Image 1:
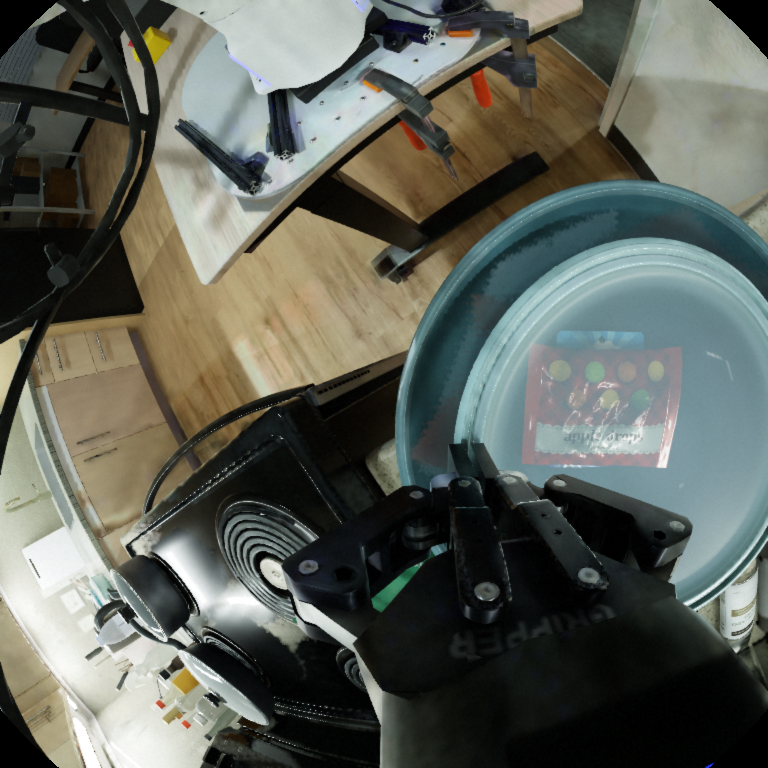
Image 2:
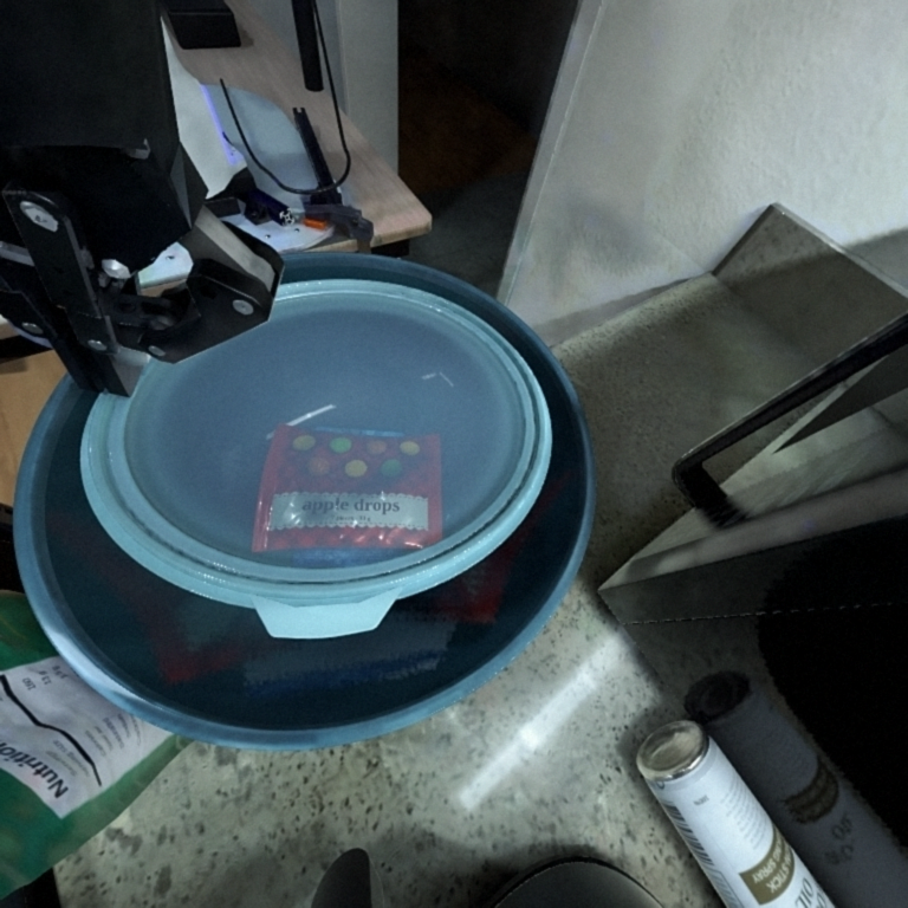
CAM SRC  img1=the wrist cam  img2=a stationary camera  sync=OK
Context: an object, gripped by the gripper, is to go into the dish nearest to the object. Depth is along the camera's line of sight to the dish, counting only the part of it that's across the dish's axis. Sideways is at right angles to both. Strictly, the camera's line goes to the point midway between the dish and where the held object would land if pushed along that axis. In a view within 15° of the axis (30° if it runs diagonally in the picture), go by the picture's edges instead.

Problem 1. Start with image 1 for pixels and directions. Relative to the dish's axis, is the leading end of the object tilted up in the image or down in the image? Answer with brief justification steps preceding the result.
Leading end at (653, 462)
10 mm back along its center line: (659, 467)
If it were straight, that would be at (659, 470)
The difference has a component of 2.7 px up in the image
At about 1.95 px/mm, that's 2.7 / 1.95 = 1.4 mm
Its rear end leans asin(1.4 / 10) = 8° that way, so its leading end points down in the image
=> down
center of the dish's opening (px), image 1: (644, 451)
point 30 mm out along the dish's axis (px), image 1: (662, 474)
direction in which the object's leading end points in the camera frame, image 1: [0.37, -0.01, 0.93]
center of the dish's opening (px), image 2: (346, 422)
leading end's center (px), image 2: (344, 407)
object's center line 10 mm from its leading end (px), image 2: (342, 393)
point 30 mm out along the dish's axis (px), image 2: (340, 390)
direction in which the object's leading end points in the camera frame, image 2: [-0.14, 0.61, 0.78]
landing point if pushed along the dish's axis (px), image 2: (347, 422)
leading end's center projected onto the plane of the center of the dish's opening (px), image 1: (644, 451)
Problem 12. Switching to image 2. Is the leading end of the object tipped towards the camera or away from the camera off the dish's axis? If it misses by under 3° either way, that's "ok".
towards
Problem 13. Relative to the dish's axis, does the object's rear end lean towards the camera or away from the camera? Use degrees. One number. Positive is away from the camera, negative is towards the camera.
11
